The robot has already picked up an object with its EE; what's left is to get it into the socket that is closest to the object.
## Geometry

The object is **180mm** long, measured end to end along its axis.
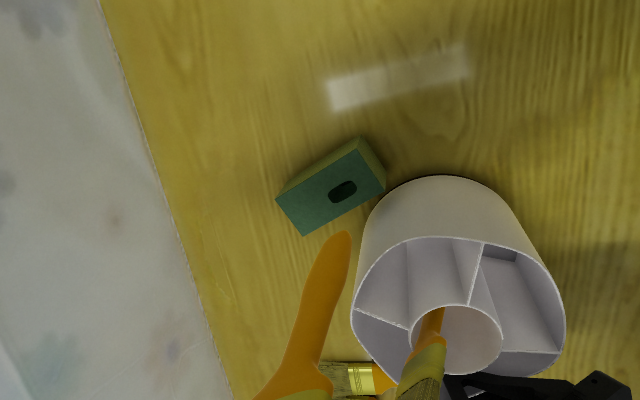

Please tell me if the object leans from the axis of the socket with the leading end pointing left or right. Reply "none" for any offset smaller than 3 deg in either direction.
none
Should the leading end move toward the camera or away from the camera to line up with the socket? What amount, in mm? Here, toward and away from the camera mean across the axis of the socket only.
toward, 1.3 mm
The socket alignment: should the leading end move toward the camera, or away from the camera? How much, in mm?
toward, 1.3 mm
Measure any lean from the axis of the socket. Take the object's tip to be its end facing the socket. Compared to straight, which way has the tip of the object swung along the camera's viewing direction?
Toward the camera
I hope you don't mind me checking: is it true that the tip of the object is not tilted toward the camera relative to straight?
No
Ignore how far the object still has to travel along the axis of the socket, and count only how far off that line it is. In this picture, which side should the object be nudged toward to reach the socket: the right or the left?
It should be nudged toward the left.
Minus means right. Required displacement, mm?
6.7 mm
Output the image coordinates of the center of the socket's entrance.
[342, 192]
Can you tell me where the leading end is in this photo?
[339, 235]
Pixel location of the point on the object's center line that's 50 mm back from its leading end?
[323, 287]
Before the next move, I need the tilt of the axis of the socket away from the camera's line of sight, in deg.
23 deg
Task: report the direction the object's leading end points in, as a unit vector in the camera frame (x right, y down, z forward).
[0.20, -0.42, 0.89]
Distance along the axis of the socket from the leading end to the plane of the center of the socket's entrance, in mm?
58.9 mm
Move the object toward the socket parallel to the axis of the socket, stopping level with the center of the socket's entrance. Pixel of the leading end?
[350, 196]
